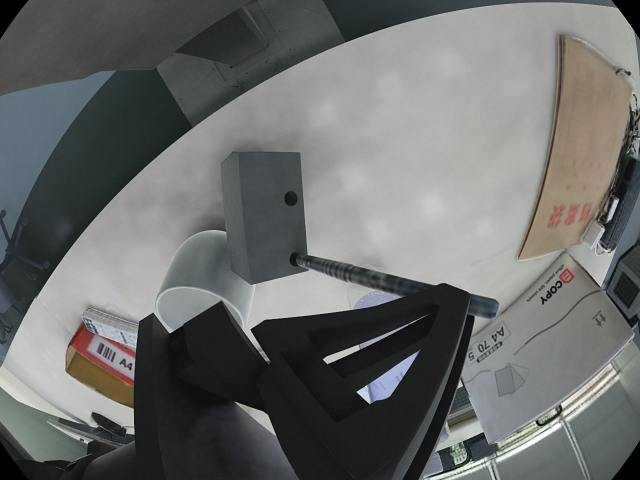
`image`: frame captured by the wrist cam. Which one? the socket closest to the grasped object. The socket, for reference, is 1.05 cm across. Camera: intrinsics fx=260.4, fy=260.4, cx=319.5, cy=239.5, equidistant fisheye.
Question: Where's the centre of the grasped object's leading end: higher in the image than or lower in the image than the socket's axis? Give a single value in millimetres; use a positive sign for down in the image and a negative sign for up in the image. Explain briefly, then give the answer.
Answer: Leading end at (300, 259), socket at (296, 259)
Gap along the axis ≈ 5.2 mm
Pushed straight in, it lands at (296, 258)
Its miss has a component of 0.9 px up in the image
Scale that way ≈ 1.41 px/mm
Offset = 0.9 / 1.41 = 0.6 mm
Final answer: -0.6
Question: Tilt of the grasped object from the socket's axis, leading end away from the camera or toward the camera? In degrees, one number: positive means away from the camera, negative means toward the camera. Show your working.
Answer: If it were straight, the grasped object would be seen about 33° from end-on
It's seen about 38° from end-on
Its back end leans 38 - 33 = 5° away from the camera, so its leading end points toward the camera
Final answer: -5
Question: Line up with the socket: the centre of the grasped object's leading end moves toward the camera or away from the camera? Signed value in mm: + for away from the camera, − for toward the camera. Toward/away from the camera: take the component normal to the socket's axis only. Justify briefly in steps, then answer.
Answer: Leading end at (300, 259), socket at (296, 259)
Gap along the axis ≈ 5.2 mm
Pushed straight in, it lands at (296, 258)
Its miss has a component of 0.0 px away from the camera
Scale that way ≈ 1.2 px/mm
Offset = 0.0 / 1.2 = 0.0 mm
Final answer: 0.0
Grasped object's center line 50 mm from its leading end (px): (354, 274)
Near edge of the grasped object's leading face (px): (295, 258)
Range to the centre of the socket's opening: 18.5 cm
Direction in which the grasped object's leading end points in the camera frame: [-0.65, -0.11, 0.75]
